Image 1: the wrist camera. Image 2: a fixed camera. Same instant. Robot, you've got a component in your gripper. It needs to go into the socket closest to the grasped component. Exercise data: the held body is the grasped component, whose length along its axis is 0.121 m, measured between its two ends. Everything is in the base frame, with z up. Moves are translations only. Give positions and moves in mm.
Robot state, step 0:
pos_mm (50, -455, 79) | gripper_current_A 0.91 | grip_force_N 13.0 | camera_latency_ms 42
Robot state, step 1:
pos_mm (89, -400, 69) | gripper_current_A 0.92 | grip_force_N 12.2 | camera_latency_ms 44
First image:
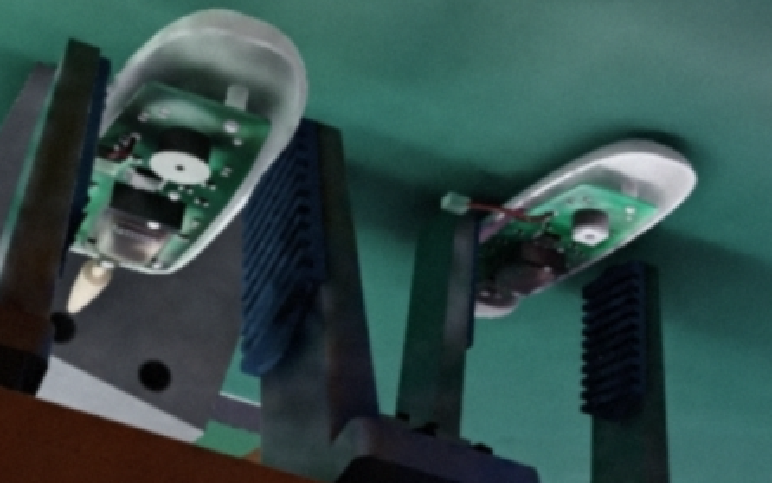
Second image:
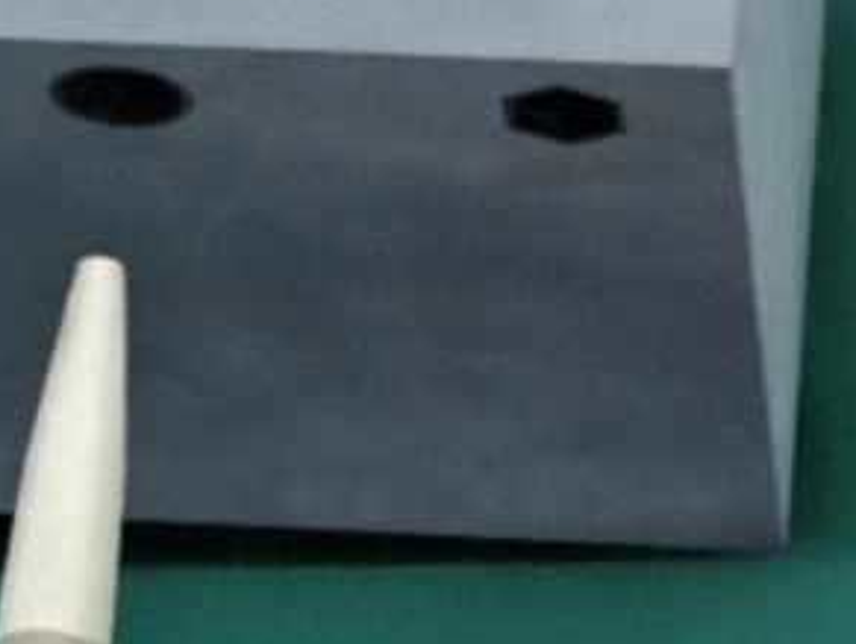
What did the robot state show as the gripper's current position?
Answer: (89, -400, 69)

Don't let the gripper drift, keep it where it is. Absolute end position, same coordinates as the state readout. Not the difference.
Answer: (89, -400, 69)

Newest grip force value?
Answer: 12.2 N
